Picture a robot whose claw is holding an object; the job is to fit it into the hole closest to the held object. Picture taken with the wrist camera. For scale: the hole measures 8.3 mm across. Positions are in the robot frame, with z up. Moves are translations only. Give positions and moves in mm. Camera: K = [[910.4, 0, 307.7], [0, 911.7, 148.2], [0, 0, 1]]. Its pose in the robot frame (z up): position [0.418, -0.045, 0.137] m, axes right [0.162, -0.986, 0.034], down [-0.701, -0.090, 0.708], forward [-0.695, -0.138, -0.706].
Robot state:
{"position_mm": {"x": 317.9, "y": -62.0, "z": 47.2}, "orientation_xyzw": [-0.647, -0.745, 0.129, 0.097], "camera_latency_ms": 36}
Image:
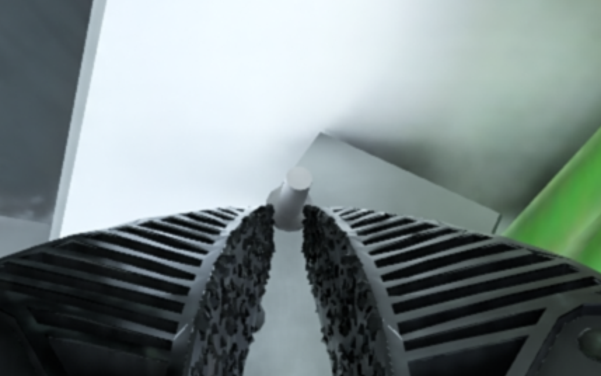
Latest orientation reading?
[-0.647, -0.745, 0.129, 0.097]
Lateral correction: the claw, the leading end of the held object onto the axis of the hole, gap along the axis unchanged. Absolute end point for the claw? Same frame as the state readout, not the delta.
{"x": 317.9, "y": -57.8, "z": 48.5}
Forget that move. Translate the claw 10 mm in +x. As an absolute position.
{"x": 327.9, "y": -62.0, "z": 47.2}
